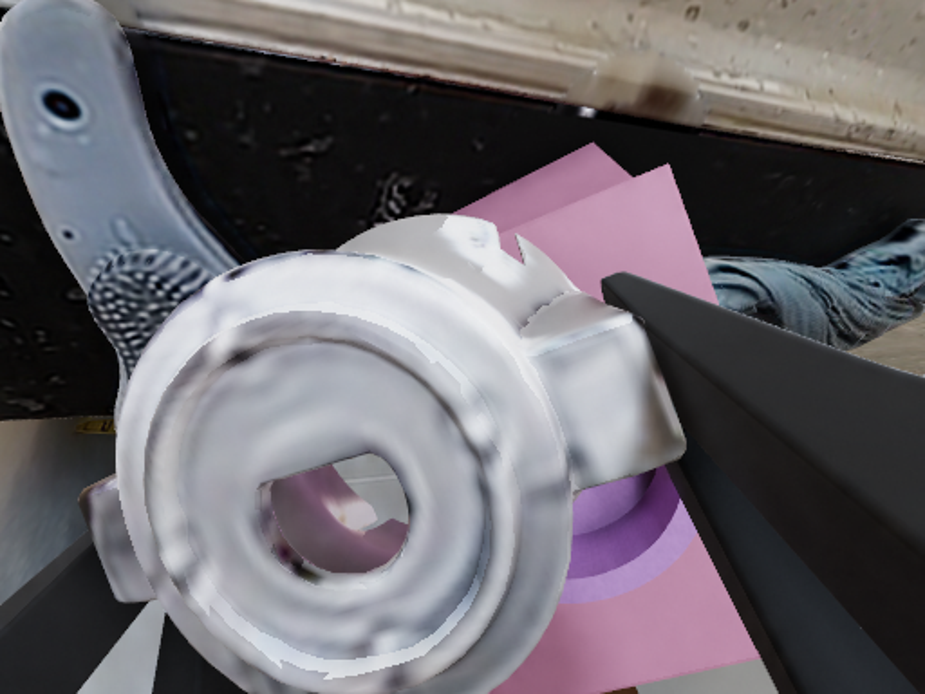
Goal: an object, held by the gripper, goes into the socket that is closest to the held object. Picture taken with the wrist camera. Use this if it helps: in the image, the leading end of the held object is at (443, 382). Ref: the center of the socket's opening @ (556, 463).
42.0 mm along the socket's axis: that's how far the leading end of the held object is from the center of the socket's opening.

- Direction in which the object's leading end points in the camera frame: [0.16, -0.12, 0.98]
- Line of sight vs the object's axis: 16°
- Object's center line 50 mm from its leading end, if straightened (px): (340, 477)
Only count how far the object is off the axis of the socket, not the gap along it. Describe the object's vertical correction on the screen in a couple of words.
Move it down
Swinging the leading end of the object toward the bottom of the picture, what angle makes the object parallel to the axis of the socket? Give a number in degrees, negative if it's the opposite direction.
1
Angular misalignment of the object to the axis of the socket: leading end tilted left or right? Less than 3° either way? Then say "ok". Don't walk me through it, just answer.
ok
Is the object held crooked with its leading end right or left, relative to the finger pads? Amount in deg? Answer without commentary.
Right, 1°
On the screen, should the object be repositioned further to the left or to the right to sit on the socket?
It should be repositioned further to the right.
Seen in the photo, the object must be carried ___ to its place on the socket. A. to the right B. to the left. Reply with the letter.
A
